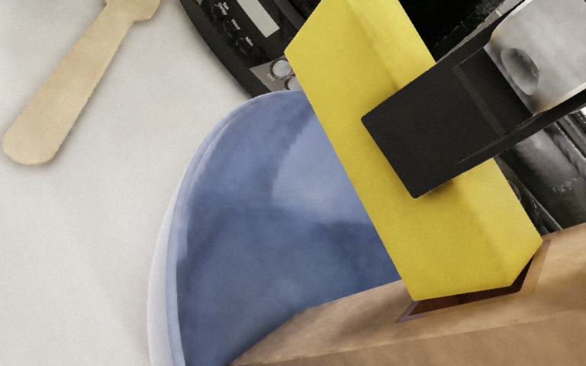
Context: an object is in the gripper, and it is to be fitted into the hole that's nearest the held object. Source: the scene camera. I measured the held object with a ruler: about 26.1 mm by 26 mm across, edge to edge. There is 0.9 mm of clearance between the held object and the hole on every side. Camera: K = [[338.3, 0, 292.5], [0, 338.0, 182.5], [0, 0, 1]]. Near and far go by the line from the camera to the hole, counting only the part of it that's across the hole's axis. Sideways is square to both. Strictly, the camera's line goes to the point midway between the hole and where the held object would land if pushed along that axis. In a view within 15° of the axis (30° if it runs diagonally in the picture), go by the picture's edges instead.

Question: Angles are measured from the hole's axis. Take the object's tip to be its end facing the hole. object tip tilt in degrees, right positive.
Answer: -2
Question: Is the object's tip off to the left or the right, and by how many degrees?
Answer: The left, 2°
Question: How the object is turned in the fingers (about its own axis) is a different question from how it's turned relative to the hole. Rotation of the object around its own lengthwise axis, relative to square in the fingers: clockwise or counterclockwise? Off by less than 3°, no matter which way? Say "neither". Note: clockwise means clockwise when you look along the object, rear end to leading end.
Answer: clockwise
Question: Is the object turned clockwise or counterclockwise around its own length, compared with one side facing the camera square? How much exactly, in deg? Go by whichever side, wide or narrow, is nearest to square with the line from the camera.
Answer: 31° clockwise
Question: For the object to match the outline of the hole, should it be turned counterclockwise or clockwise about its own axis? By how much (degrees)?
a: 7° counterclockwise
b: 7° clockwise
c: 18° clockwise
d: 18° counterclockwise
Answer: a
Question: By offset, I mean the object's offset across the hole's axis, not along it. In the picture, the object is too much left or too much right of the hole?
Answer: Too much right
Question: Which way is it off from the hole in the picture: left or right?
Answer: Right
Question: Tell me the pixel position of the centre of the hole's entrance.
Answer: [473, 280]
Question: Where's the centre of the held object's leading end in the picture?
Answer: [477, 272]
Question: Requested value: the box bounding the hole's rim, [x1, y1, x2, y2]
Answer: [407, 246, 537, 316]
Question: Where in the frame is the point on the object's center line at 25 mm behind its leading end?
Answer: [429, 187]
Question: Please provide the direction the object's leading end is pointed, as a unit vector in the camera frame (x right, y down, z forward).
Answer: [0.43, 0.89, -0.16]
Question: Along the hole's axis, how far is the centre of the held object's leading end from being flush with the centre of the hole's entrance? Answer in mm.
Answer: 1.5 mm
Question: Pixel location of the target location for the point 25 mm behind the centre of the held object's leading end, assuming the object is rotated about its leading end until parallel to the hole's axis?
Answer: [427, 188]
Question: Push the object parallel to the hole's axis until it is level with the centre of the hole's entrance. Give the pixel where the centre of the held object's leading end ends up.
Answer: [480, 278]
